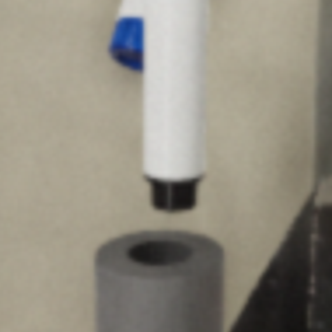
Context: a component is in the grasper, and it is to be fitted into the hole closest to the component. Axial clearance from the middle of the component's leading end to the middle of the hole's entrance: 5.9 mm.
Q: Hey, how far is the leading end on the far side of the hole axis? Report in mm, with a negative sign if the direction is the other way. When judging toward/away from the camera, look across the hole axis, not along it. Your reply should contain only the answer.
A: 4.6
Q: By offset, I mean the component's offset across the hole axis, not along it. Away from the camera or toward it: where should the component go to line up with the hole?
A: Toward it
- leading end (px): (174, 204)
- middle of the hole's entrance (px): (160, 252)
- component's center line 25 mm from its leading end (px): (175, 43)
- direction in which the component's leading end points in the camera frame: [-0.04, 0.97, 0.23]
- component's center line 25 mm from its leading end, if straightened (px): (175, 43)
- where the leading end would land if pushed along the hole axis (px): (174, 240)
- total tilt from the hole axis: 0°
